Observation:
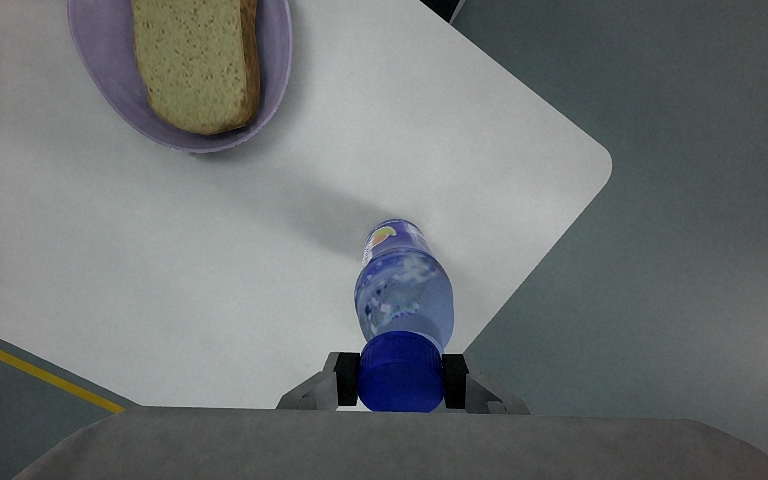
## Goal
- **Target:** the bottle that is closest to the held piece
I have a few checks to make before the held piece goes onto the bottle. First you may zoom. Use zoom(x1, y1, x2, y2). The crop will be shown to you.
zoom(340, 300, 490, 450)
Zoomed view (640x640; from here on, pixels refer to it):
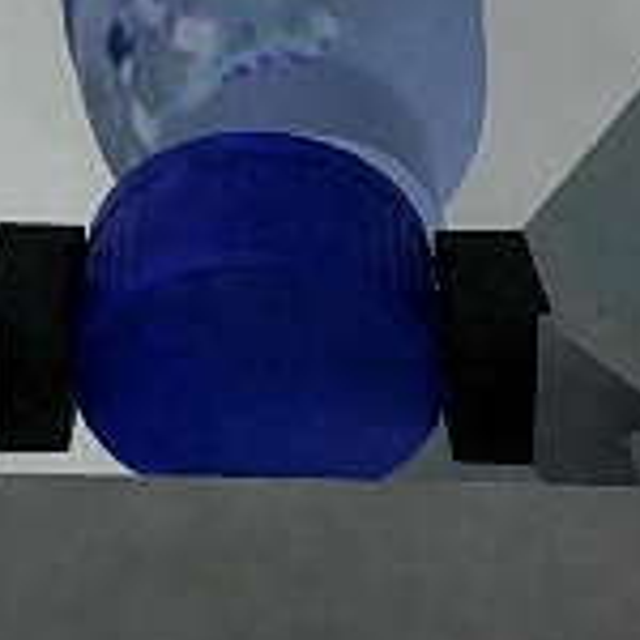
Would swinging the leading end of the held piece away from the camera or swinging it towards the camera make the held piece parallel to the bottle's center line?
Away
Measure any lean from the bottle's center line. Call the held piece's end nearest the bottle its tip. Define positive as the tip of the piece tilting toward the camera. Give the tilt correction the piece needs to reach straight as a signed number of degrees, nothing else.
-10
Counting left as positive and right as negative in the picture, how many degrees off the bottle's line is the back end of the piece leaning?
3°
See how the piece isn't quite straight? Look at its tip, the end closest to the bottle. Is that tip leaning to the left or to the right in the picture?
Right
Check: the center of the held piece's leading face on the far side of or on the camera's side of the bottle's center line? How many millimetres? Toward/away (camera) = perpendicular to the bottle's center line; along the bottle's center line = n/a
3 mm to the camera's side
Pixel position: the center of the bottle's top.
(309, 256)
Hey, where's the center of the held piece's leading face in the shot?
(258, 260)
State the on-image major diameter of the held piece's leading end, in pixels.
343
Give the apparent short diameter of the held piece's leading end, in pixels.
246
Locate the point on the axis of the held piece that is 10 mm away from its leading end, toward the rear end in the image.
(258, 333)
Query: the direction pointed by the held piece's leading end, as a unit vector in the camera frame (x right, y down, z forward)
[0.04, -0.44, 0.90]
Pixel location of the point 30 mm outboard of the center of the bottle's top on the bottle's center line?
(336, 456)
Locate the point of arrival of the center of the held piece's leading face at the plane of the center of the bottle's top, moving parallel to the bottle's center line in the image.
(256, 237)
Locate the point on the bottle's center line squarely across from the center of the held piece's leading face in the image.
(312, 280)
